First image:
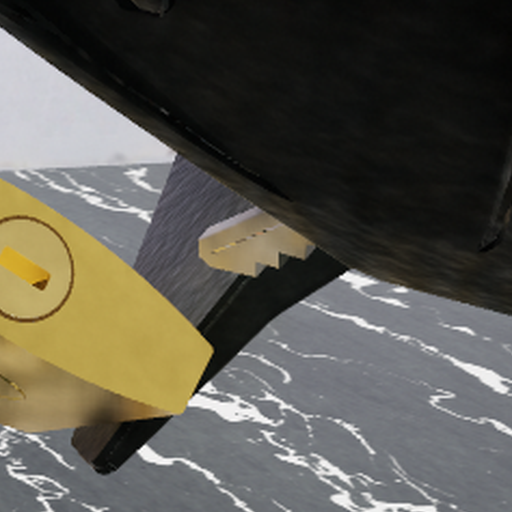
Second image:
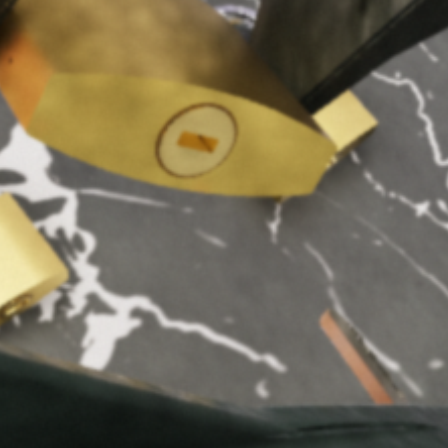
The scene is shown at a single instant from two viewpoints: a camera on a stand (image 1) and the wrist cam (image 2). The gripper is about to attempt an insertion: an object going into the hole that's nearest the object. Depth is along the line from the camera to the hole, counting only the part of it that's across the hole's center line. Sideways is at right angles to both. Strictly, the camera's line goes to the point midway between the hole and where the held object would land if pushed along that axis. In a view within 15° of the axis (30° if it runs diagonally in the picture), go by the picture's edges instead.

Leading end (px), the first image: [208, 253]
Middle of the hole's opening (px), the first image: [24, 268]
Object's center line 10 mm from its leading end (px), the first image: [274, 228]
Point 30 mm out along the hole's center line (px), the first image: [169, 213]
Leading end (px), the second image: [327, 314]
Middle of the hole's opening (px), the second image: [197, 142]
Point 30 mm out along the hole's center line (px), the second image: [303, 282]
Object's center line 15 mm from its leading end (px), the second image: [388, 397]
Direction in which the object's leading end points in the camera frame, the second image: [-0.49, -0.62, 0.61]
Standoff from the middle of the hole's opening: 32.6 mm
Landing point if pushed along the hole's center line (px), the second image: [211, 161]
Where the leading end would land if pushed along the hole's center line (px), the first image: [42, 305]

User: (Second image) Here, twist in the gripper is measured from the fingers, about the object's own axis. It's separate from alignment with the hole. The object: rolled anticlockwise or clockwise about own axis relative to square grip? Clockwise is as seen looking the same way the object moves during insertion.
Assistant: Clockwise

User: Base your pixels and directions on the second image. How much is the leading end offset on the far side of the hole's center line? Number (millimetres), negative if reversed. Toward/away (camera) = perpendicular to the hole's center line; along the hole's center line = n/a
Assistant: 4.5

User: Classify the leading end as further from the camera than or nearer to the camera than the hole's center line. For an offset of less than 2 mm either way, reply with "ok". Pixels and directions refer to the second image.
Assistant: Further

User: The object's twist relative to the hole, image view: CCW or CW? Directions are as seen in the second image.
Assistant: CW

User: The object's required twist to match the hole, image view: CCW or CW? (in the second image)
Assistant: CCW

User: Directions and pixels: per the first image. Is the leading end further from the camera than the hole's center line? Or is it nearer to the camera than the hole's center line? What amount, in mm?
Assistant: Further, 0.5 mm

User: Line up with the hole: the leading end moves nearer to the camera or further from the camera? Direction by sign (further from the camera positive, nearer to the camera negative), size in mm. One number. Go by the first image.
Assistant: -0.5
